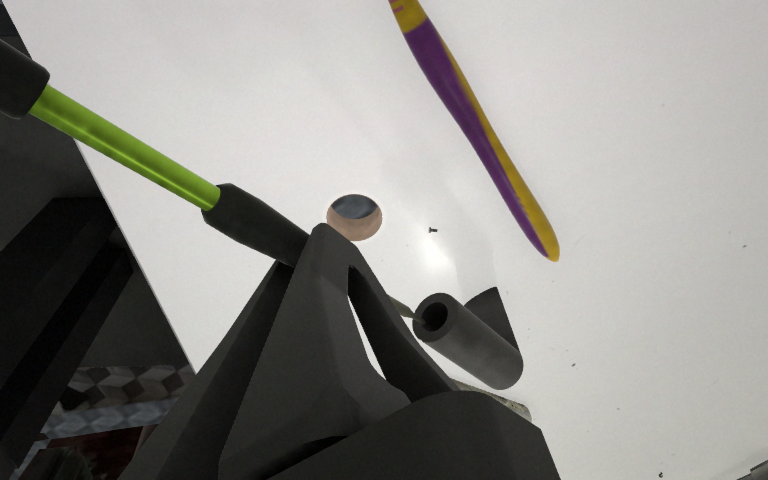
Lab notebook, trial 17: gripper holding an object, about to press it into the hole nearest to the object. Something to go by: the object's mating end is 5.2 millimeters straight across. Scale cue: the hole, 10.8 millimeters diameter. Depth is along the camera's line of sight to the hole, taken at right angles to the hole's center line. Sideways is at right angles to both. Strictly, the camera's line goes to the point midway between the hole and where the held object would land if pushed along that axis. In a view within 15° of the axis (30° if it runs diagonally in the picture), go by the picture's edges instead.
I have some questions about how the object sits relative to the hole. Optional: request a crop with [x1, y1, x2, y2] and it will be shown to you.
[360, 260, 460, 360]
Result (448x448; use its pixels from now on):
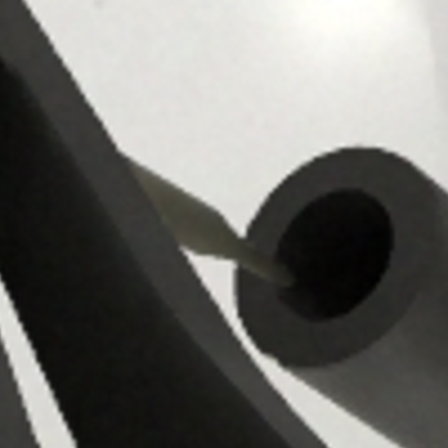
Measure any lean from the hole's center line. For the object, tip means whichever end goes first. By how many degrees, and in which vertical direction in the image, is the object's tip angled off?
3° up
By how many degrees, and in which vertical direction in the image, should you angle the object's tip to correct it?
3° down
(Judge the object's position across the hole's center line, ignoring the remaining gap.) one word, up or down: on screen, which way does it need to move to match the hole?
up
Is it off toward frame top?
No
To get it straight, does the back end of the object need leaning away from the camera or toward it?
Away from the camera
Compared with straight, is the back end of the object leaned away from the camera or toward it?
Toward the camera
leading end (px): [293, 282]
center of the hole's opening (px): [332, 254]
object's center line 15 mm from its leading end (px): [179, 216]
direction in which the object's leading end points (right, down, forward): [0.59, 0.42, 0.69]
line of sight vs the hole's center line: 42°
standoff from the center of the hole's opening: 2 mm
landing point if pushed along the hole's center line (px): [306, 292]
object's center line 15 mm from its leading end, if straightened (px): [175, 198]
